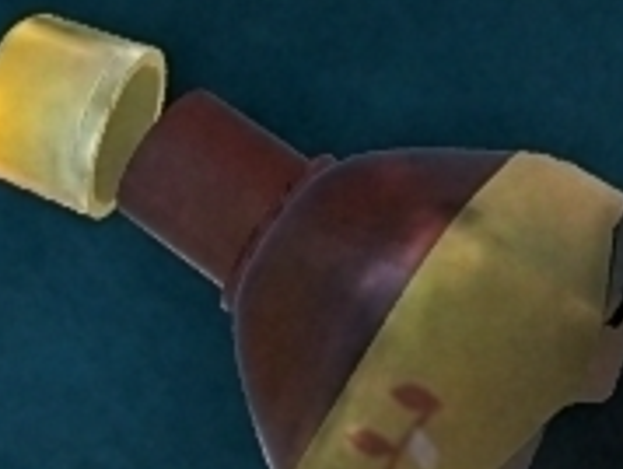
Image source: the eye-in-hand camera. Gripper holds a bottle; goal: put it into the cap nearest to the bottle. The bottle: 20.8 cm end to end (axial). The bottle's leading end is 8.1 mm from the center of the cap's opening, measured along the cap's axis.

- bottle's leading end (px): (164, 151)
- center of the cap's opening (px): (128, 134)
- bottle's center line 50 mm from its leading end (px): (415, 321)
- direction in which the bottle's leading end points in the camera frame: [-0.78, -0.51, 0.36]
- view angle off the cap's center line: 73 degrees
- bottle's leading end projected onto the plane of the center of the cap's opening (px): (121, 135)

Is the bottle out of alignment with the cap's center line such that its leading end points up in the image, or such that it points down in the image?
up

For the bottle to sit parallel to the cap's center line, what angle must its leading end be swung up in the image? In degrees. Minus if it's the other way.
-14

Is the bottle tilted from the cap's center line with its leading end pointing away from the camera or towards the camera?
away

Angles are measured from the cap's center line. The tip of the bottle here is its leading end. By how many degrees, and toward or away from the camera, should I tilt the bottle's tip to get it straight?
6 degrees, toward the camera.

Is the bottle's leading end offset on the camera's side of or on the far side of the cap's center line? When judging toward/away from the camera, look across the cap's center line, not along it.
camera's side

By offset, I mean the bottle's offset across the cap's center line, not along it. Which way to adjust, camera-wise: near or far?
Far.
